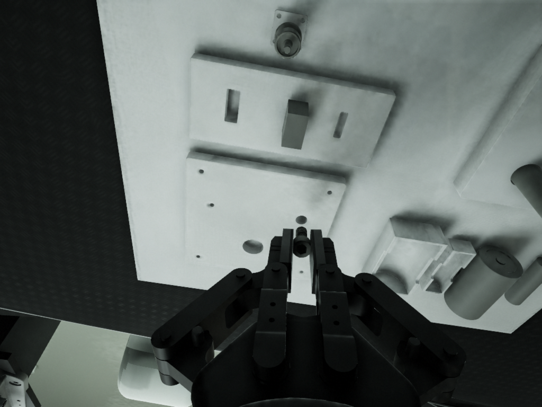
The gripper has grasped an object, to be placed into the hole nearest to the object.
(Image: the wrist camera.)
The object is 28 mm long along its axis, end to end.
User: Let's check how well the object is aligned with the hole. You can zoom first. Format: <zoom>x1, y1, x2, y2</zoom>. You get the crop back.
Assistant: <zoom>260, 180, 360, 280</zoom>
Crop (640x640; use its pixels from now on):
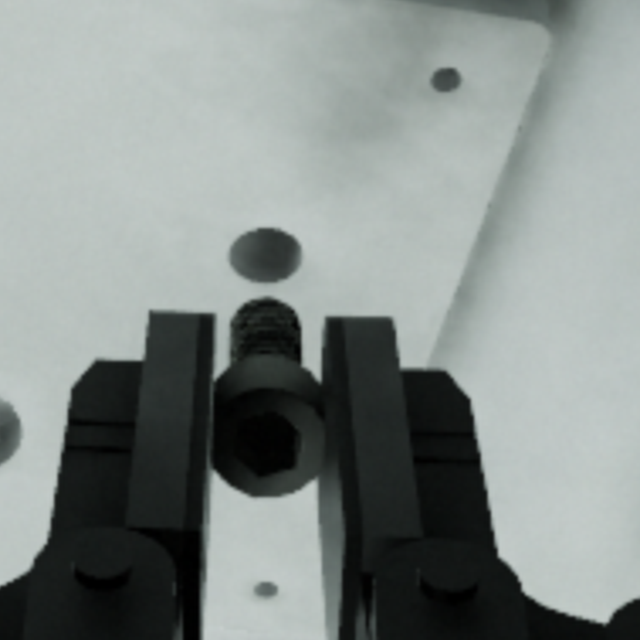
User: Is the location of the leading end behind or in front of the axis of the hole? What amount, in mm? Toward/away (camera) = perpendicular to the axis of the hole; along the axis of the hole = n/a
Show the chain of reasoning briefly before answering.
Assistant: Leading end at (264, 328), hole at (266, 256)
Gap along the axis ≈ 16.7 mm
Pushed straight in, it lands at (263, 225)
Its miss has a component of 30.5 px toward the viewer
Scale that way ≈ 6.32 px/mm
Offset = 30.5 / 6.32 = 4.8 mm
Answer: 4.8 mm in front
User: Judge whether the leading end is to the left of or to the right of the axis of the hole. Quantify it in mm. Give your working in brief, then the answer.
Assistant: Leading end at (264, 328), hole at (266, 256)
Gap along the axis ≈ 16.7 mm
Pushed straight in, it lands at (263, 225)
Its miss has a component of 2.3 px to the left
Scale that way ≈ 8.57 px/mm
Offset = 2.3 / 8.57 = 0.3 mm
Answer: 0.3 mm left
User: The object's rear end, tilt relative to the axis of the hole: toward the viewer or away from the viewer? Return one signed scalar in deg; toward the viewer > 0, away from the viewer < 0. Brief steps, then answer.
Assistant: If it were straight, the object would be seen about 45° from end-on
It's seen about 24° from end-on
Its rear end leans 45 - 24 = 21° toward the viewer, so its leading end points away from the viewer
Answer: 21
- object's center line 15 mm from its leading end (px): (266, 387)
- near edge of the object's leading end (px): (264, 294)
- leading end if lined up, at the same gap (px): (267, 359)
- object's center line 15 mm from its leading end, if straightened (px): (266, 429)
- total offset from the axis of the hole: 4.8 mm
